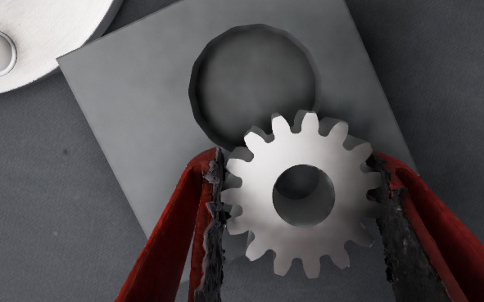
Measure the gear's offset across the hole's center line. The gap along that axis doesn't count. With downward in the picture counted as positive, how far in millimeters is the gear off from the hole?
+26.8 mm
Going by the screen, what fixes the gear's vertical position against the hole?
Bring it higher
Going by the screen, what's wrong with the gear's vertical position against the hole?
It's low
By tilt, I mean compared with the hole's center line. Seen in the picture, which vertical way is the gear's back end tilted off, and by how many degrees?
Up, 4.8°
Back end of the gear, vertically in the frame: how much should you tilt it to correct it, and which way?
4.8°, down
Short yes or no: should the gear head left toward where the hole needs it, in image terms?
Yes
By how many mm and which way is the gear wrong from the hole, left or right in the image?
12.8 mm right
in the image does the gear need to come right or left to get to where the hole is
left
